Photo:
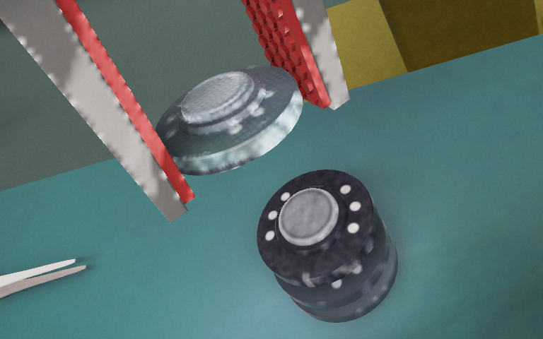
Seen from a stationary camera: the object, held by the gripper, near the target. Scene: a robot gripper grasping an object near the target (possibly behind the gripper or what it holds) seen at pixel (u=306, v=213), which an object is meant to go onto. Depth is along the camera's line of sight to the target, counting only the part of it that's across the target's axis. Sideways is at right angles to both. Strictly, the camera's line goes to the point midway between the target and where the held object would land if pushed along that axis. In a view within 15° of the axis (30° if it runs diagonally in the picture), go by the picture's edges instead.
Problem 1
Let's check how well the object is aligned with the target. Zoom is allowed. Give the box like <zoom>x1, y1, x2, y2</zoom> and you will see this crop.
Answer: <zoom>80, 20, 350, 290</zoom>
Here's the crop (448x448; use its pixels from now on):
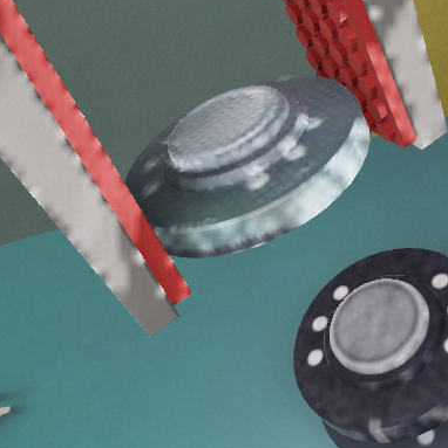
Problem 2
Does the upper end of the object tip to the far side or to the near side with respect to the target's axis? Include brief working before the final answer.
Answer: If it were straight, the object would be seen about 49° from end-on
It's seen about 60° from end-on
Its upper end leans 60 - 49 = 11° to the far side, so its leading end points to the near side
So: Far side
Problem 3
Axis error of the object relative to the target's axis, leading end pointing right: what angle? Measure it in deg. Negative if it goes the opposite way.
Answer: -11
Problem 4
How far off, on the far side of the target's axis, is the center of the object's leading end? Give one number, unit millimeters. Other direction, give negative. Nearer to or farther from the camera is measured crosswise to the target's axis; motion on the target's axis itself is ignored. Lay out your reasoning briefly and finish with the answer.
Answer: Leading end at [251, 175], target at [375, 321]
Gap along the axis ≈ 39.4 mm
Pushed straight on, it lands at [360, 309]
Its miss has a component of 18.8 px to the far side
Scale that way ≈ 4.58 px/mm
Offset = 18.8 / 4.58 = 4.1 mm
So: +4.1
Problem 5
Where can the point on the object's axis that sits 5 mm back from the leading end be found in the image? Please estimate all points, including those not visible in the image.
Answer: [238, 147]
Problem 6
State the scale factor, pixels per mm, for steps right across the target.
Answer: 5.9
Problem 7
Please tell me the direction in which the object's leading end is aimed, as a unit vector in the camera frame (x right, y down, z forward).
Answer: [0.35, 0.74, 0.57]
